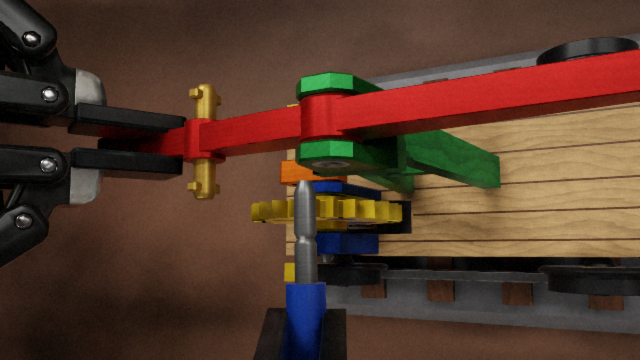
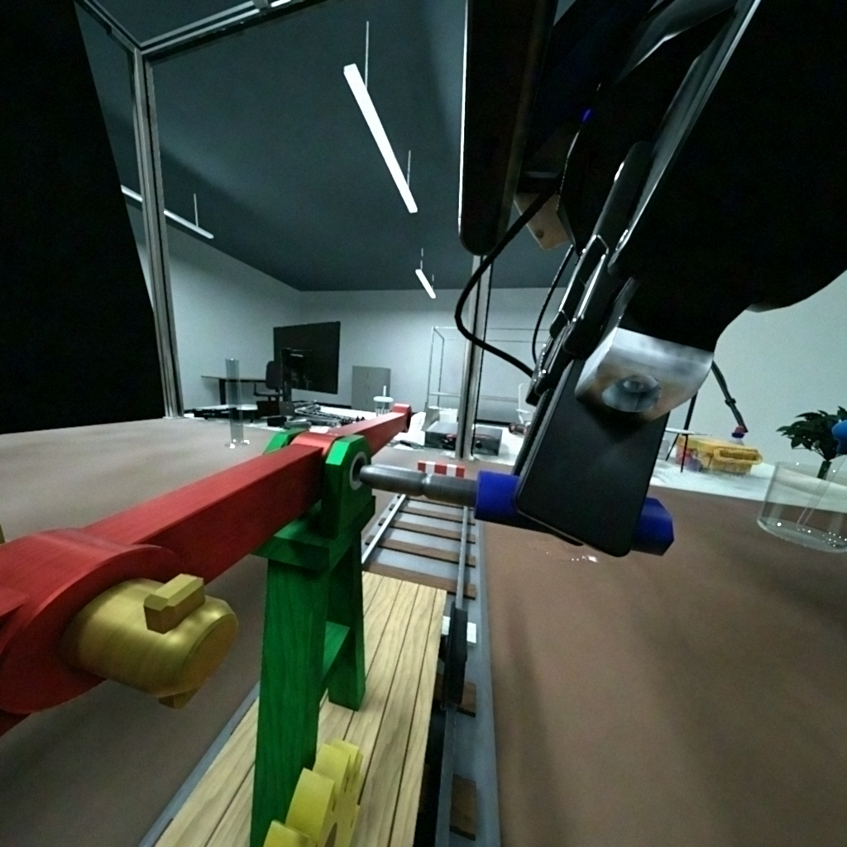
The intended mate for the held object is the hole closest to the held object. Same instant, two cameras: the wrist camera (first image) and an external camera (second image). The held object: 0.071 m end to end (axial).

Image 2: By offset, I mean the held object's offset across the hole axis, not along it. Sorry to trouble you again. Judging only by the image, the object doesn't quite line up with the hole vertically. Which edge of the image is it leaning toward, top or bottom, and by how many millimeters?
Bottom, 0.8 mm

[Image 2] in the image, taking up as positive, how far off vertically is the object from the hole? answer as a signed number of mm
-0.8 mm

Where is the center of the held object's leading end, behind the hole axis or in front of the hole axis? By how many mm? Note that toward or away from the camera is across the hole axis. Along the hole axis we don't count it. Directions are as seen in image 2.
in front, 8.3 mm

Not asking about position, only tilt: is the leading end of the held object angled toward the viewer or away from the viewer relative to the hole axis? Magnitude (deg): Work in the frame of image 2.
toward, 1°

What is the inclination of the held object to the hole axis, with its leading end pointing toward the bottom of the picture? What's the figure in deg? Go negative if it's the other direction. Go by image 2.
-1

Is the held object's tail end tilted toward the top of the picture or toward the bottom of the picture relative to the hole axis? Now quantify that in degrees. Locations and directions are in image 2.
down, 1°
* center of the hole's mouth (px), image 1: (330, 164)
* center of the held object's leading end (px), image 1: (304, 181)
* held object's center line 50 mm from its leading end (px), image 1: (307, 345)
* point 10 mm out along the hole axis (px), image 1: (331, 196)
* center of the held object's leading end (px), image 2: (362, 473)
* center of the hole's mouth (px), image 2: (358, 470)
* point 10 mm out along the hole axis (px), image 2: (388, 474)
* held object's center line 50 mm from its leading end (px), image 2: (553, 508)
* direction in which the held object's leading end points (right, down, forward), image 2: [-0.98, -0.13, 0.17]
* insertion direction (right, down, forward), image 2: [-0.98, -0.11, 0.18]
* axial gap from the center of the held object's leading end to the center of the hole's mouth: 5.1 mm
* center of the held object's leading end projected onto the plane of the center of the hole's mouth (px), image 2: (345, 471)
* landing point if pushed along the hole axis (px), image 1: (304, 164)
